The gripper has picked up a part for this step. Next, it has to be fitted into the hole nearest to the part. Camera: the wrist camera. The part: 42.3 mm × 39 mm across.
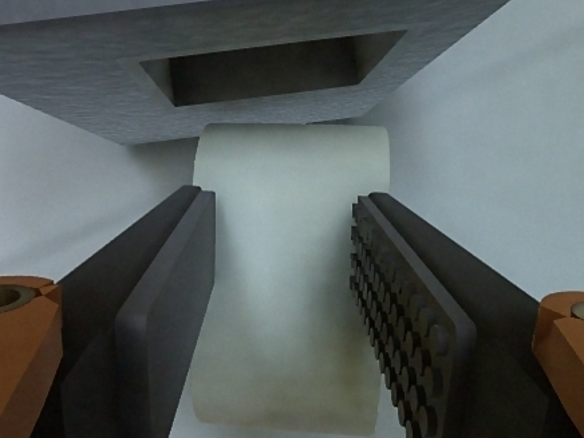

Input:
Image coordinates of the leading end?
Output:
(296, 124)
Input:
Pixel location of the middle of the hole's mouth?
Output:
(269, 75)
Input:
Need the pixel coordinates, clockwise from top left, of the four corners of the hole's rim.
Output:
(136, 61), (410, 28), (358, 85), (174, 107)
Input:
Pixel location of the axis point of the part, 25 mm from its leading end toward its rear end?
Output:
(293, 226)
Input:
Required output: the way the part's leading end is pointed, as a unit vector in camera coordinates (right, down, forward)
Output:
[0.03, -1.00, -0.09]
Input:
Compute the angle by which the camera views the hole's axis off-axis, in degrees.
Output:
77
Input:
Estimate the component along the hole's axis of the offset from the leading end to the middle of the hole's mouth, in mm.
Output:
6.8
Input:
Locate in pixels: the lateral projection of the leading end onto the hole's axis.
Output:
(274, 110)
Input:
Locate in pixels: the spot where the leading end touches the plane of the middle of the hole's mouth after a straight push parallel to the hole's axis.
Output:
(293, 96)
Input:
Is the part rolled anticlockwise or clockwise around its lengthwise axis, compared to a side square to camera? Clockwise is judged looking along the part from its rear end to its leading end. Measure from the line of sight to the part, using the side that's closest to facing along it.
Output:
Anticlockwise
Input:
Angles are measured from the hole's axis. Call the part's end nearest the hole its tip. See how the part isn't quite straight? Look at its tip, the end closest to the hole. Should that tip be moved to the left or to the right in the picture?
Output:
Left
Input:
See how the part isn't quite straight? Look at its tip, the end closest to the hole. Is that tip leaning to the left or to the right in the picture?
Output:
Right
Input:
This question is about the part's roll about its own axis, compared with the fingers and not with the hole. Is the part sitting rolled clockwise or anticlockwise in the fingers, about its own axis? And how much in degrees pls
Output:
6° anticlockwise
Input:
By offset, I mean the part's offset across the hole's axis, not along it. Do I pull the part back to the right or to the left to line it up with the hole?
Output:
left
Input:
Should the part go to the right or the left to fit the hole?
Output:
It should go to the left.
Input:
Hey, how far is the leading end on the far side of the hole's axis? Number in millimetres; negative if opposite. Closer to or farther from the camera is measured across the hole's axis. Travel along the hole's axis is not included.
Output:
25.0
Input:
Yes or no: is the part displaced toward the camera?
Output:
No
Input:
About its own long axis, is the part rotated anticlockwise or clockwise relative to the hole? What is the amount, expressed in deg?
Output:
8° anticlockwise
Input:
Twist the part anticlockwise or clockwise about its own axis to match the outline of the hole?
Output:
Clockwise
